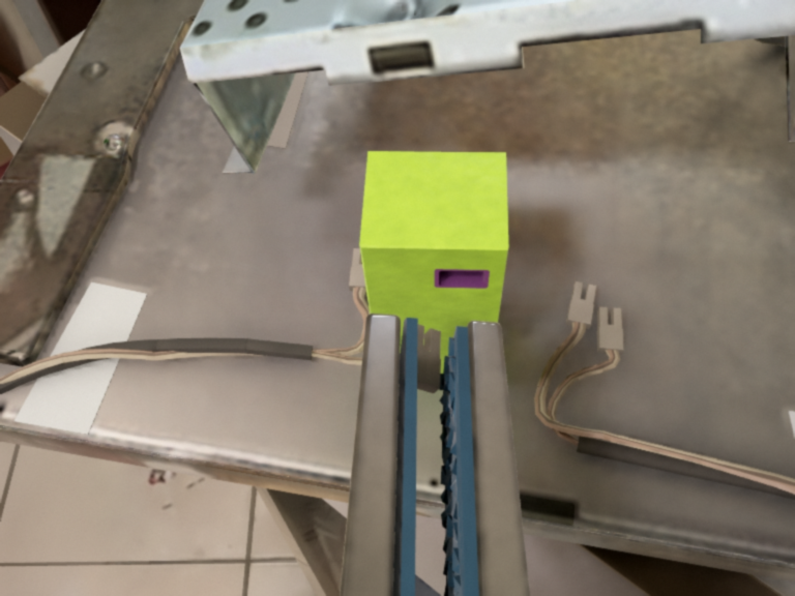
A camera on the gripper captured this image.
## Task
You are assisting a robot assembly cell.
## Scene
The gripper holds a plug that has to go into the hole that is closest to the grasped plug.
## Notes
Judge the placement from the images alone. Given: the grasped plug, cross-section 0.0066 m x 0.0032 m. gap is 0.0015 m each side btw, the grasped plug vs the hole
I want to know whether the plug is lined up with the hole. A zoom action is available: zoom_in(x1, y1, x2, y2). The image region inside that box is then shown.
zoom_in(300, 230, 510, 440)
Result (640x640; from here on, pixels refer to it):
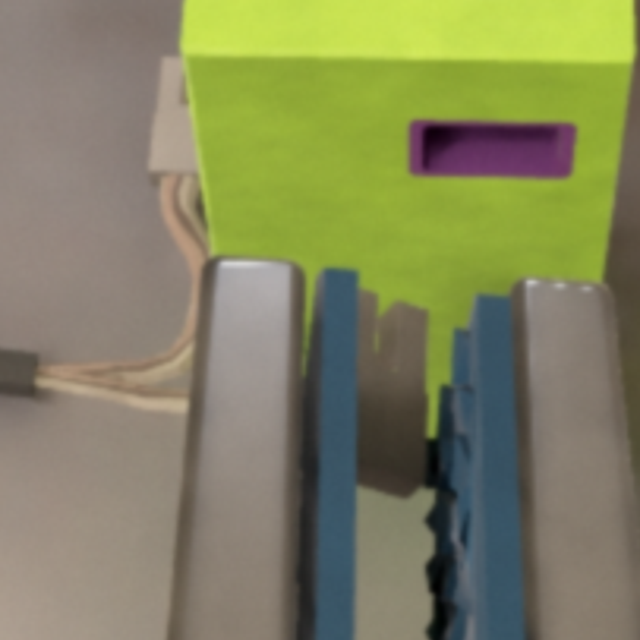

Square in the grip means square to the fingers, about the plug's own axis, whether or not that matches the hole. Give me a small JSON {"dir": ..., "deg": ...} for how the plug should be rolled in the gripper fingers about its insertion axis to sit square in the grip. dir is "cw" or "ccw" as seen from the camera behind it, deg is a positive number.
{"dir": "ccw", "deg": 21.4}

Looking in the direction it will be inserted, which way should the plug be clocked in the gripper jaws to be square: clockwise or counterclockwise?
Counterclockwise

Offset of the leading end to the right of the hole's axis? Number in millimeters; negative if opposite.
-7

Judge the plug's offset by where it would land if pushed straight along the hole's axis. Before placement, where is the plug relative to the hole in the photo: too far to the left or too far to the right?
It's too far to the left.

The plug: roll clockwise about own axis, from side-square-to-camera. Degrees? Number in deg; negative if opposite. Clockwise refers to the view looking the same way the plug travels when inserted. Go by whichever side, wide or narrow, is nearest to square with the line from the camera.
26.6

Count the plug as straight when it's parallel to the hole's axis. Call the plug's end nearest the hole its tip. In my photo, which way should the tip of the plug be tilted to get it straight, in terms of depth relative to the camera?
Toward the camera

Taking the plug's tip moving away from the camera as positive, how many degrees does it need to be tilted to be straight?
-4.8°

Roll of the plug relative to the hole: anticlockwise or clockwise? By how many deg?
28.5 degrees clockwise

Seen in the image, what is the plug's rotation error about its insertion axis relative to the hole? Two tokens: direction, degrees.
clockwise 28.5
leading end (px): (378,305)
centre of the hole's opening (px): (491,149)
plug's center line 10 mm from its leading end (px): (372,435)
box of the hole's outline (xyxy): [422, 124, 562, 174]
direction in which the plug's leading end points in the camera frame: [0.06, -0.82, 0.58]
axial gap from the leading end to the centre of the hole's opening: 12 mm
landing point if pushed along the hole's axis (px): (384,148)
